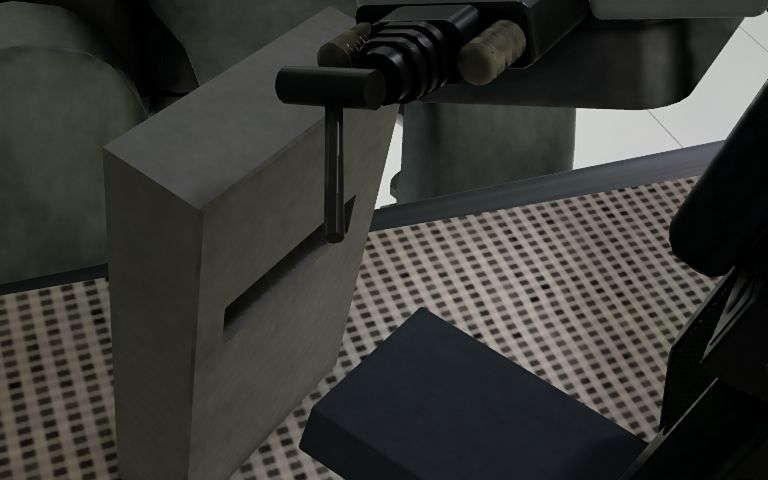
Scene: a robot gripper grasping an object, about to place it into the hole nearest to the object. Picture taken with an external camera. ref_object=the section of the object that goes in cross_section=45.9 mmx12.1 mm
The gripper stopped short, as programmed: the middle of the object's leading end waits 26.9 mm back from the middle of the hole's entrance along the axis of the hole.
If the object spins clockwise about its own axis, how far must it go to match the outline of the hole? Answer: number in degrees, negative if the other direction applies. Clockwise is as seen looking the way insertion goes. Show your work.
Across its leading end, its midline runs from (356, 390) to (371, 351)
Matched to the hole, that would run from (359, 387) to (367, 354)
So it's rolled about 12° clockwise
So: -12
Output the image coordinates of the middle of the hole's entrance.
(292, 266)
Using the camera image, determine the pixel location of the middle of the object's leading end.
(363, 371)
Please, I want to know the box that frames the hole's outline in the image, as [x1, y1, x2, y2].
[221, 193, 356, 347]
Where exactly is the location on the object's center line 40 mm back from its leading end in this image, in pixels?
(523, 477)
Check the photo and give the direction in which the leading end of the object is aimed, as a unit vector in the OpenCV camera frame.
[-0.82, -0.50, 0.28]
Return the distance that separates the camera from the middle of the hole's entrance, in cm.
20.8 cm
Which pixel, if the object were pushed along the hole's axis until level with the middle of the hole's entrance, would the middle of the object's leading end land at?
(265, 305)
